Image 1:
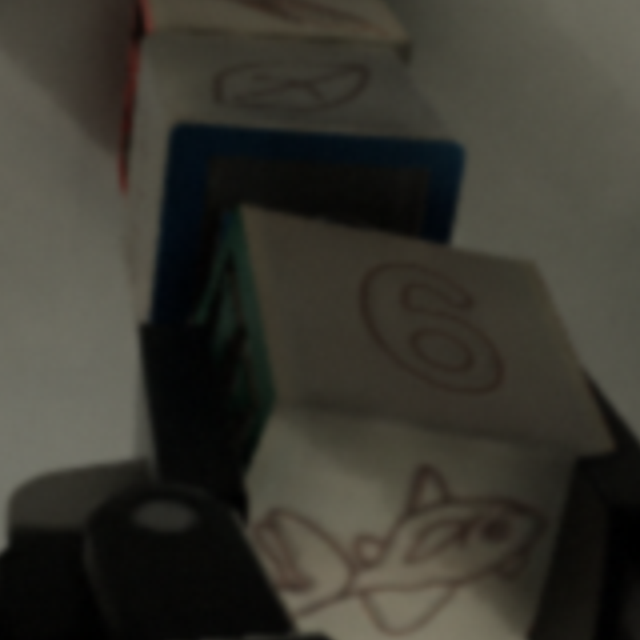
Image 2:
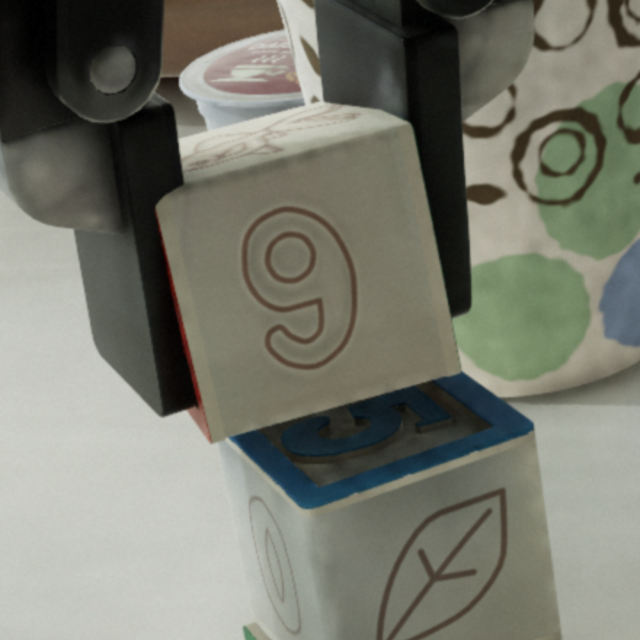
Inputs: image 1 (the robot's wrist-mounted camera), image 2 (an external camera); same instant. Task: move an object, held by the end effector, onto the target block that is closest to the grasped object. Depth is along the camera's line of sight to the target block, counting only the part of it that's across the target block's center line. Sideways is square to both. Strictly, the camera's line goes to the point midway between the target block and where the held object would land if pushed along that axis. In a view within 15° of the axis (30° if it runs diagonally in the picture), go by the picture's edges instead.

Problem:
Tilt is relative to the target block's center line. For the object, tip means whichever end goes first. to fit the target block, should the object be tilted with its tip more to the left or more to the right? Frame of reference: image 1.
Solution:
left

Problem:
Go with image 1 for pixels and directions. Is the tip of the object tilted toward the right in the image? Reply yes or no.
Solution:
yes

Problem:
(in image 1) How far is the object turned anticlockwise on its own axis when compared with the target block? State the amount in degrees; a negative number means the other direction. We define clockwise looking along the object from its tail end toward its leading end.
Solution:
-8

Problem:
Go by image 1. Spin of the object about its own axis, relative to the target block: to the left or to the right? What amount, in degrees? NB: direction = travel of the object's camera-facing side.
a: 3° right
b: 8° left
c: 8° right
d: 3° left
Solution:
c

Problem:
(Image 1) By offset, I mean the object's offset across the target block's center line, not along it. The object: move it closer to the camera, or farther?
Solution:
Closer

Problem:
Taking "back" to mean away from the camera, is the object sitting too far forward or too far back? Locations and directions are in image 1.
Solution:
too far back

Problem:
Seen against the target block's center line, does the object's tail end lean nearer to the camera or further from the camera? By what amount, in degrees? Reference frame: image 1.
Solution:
8° further

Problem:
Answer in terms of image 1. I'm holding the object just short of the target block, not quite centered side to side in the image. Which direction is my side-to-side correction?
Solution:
Leftward.

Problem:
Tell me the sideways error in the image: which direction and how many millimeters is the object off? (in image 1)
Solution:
Right, 1 mm

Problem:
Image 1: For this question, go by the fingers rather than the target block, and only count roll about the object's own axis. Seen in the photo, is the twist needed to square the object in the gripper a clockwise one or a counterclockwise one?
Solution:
It's a counterclockwise twist.

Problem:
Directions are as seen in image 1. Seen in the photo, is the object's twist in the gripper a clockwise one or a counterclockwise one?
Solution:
It's a clockwise twist.
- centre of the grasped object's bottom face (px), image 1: (337, 347)
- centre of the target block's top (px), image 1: (300, 266)
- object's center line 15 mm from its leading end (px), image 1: (363, 446)
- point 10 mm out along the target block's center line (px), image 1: (317, 312)
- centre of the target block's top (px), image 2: (367, 418)
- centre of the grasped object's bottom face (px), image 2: (308, 379)
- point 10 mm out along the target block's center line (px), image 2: (355, 342)
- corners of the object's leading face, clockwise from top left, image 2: (166, 383), (392, 319), (463, 375), (212, 446)
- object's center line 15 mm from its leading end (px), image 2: (280, 260)
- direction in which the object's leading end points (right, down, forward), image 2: [0.22, 0.93, 0.29]
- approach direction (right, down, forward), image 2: [0.16, 0.89, 0.43]
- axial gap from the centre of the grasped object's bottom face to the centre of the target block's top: 4 mm
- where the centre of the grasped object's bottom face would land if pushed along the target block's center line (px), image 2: (312, 408)
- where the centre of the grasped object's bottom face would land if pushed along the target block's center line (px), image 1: (330, 328)

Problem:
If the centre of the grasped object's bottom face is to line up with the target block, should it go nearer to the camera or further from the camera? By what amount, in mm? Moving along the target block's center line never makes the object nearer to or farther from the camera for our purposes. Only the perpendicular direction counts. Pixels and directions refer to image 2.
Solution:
5 mm nearer

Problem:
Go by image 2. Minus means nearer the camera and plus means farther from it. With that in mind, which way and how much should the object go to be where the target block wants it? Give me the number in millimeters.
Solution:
-5 mm

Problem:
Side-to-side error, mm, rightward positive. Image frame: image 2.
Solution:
-6 mm
